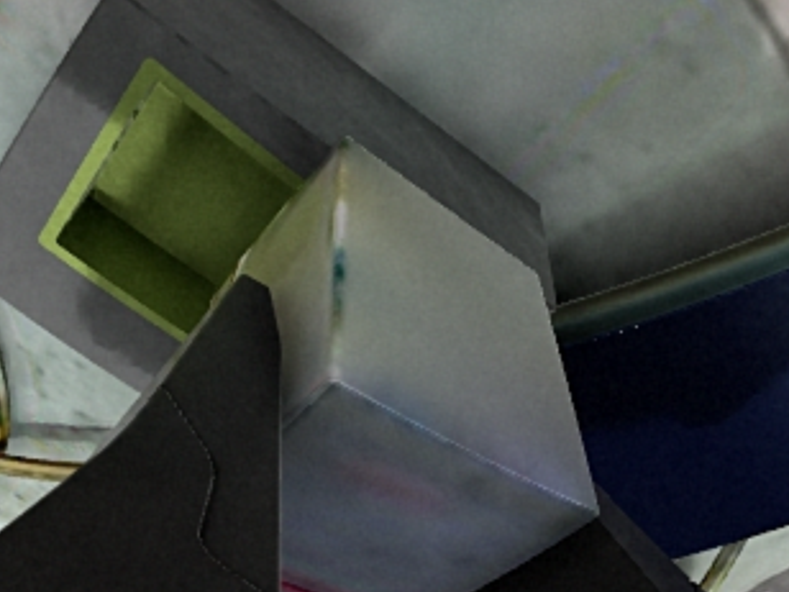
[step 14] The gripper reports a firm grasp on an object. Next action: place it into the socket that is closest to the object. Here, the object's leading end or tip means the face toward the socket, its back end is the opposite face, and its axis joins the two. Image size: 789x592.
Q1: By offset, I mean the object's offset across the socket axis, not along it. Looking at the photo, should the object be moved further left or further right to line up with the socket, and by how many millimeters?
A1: Further left, 26 mm
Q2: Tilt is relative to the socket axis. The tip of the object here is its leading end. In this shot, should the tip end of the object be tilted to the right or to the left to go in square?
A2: It should be tilted to the right.
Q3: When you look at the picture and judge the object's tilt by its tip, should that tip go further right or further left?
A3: The tip should go further right.
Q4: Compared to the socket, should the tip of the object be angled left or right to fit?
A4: Right.
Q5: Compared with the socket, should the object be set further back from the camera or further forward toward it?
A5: Further back
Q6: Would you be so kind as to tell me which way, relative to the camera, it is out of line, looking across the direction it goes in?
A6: Toward the camera
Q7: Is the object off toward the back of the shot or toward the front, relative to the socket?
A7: Toward the front
